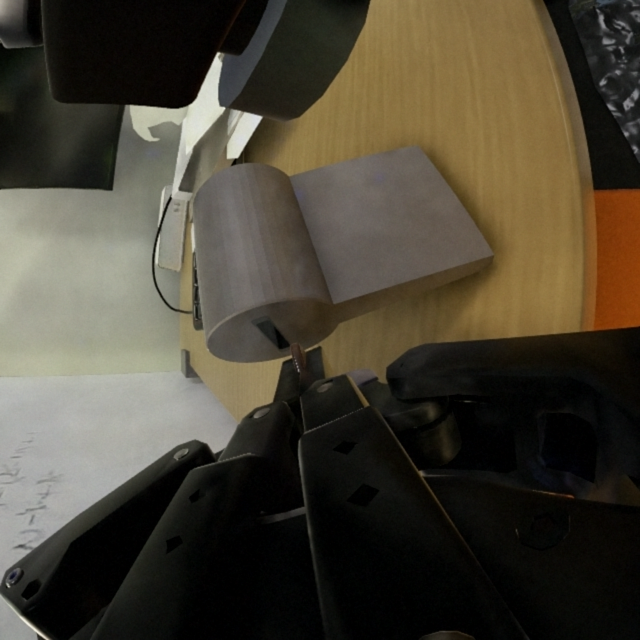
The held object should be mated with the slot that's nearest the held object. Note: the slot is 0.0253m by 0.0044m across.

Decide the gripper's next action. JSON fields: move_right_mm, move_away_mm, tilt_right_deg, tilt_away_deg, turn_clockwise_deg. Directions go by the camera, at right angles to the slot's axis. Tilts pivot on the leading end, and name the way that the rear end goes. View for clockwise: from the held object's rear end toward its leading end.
{"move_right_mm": -6.9, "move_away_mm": -2.9, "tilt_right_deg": 0, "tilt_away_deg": 1, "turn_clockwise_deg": 0}
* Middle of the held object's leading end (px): [300, 351]
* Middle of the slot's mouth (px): [274, 336]
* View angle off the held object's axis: 70°
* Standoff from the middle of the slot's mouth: 6.4 mm
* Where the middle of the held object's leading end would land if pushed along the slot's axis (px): [296, 334]
